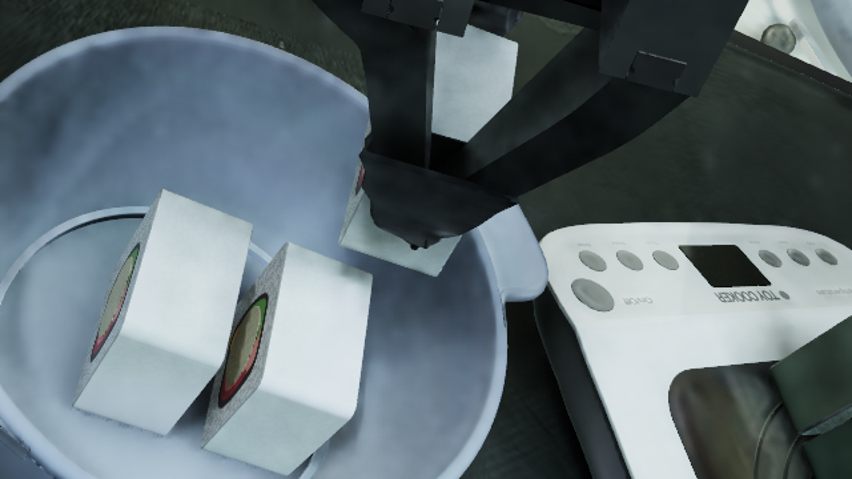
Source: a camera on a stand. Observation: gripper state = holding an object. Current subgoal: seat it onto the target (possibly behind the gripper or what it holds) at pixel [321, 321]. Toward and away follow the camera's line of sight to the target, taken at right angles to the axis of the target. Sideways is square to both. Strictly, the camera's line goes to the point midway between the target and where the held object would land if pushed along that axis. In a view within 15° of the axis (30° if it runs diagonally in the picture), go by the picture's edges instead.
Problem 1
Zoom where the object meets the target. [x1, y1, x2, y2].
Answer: [150, 9, 620, 479]
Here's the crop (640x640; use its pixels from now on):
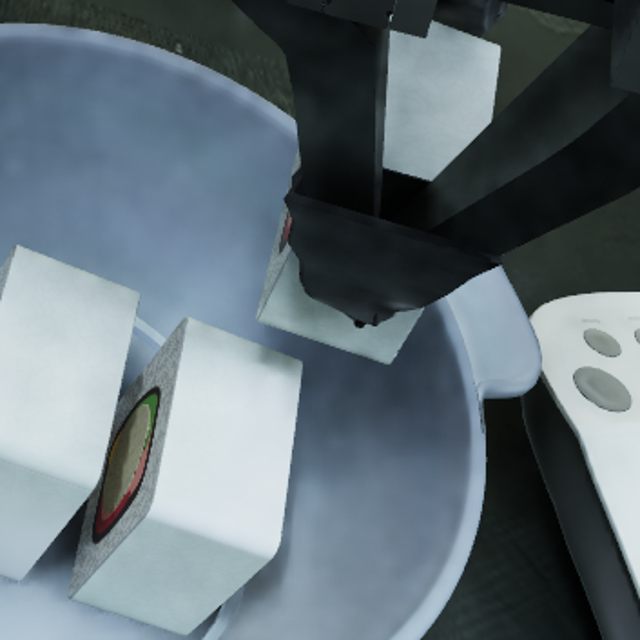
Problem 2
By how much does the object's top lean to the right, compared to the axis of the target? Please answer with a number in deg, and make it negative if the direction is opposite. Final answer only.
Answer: -9
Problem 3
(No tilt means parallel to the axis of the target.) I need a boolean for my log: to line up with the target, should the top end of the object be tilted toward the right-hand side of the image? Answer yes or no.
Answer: yes
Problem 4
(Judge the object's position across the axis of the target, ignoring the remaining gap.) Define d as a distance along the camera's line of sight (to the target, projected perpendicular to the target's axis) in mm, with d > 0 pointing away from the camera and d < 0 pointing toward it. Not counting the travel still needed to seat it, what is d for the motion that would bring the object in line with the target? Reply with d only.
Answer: -19.6
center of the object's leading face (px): (251, 299)
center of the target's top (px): (233, 425)
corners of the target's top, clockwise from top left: (186, 312), (305, 357), (282, 546), (152, 503)
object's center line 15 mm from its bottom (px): (277, 243)
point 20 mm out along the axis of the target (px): (290, 363)
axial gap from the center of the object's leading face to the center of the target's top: 3.6 mm
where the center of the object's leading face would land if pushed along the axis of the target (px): (242, 310)
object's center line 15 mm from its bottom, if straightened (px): (292, 249)
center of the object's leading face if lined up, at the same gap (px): (243, 415)
